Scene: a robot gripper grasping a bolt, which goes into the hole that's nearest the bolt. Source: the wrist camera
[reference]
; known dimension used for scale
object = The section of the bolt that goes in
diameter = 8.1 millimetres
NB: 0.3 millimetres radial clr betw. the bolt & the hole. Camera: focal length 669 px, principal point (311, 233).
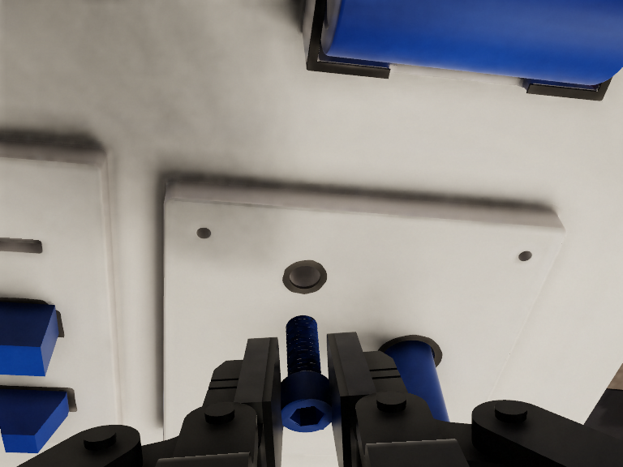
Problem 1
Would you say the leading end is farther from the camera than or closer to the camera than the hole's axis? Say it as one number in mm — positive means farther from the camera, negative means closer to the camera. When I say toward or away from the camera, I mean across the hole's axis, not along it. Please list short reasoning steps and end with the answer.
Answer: Leading end at (301, 325), hole at (304, 277)
Gap along the axis ≈ 19.9 mm
Pushed straight in, it lands at (298, 273)
Its miss has a component of 4.2 px closer to the camera
Scale that way ≈ 2.63 px/mm
Offset = 4.2 / 2.63 = 1.6 mm
Final answer: -1.6
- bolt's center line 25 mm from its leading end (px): (306, 404)
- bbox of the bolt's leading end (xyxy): [285, 313, 317, 336]
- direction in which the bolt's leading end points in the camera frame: [-0.06, -0.62, 0.78]
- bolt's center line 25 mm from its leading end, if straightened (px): (306, 404)
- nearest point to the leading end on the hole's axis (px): (308, 328)
